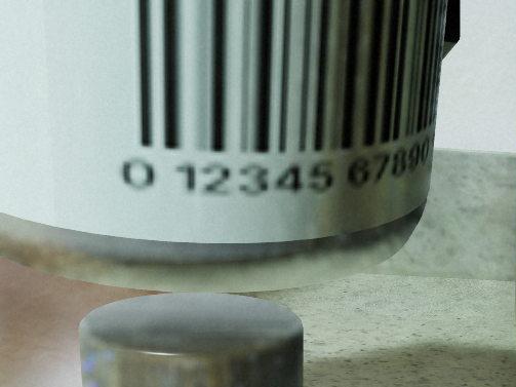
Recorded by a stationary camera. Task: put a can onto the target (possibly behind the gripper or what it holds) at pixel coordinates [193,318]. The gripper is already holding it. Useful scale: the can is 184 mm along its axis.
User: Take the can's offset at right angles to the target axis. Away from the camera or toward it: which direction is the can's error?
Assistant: Toward the camera.
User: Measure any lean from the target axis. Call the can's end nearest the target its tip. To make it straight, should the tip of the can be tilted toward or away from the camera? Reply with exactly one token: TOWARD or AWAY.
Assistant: TOWARD
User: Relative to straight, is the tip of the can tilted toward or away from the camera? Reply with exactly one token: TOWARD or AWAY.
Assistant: AWAY
